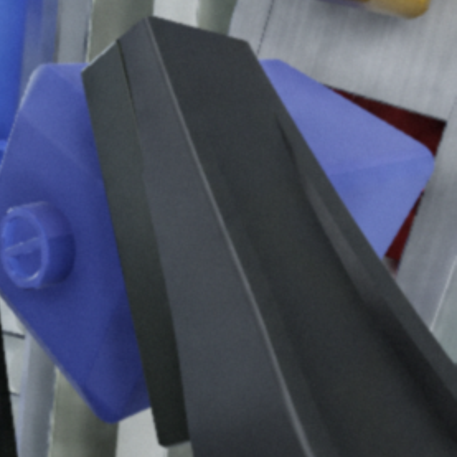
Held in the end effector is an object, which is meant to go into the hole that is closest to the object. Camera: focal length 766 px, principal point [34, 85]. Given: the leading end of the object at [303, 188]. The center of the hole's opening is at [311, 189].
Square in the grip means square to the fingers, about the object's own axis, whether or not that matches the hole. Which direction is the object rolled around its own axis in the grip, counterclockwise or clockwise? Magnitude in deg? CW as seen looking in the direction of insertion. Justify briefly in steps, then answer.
Across its leading end, its midline runs from [231, 136] to [388, 249]
Square in the fingers, that would run from [260, 101] to [349, 282]
So it's rolled about 32° counterclockwise
Final answer: Counterclockwise, 32°
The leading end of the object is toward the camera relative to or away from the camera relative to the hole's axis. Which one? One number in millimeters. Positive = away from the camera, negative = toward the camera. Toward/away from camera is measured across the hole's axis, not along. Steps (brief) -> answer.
Leading end at [303, 188], hole at [311, 189]
Gap along the axis ≈ 10.2 mm
Pushed straight in, it lands at [323, 186]
Its miss has a component of 11.9 px toward the camera
Scale that way ≈ 4.22 px/mm
Offset = 11.9 / 4.22 = 2.8 mm
Final answer: -2.8
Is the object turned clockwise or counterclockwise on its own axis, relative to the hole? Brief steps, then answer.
Across its leading end, its midline runs from [231, 136] to [388, 249]
Matched to the hole, that would run from [225, 154] to [397, 228]
So it's rolled about 13° clockwise
Final answer: Clockwise
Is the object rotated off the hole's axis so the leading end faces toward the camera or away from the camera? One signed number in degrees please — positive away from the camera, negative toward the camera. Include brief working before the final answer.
If it were straight, the object would be seen about 25° from end-on
It's seen about 33° from end-on
Its rear end leans 33 - 25 = 8° away from the camera, so its leading end points toward the camera
Final answer: -8
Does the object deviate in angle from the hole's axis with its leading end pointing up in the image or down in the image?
Up
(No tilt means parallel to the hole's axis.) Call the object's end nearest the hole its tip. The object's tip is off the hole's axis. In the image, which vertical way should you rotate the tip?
Down
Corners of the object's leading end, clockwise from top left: [269, 52], [443, 155], [339, 333], [196, 212]
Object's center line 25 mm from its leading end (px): [232, 203]
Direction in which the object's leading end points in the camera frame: [0.78, -0.04, 0.63]
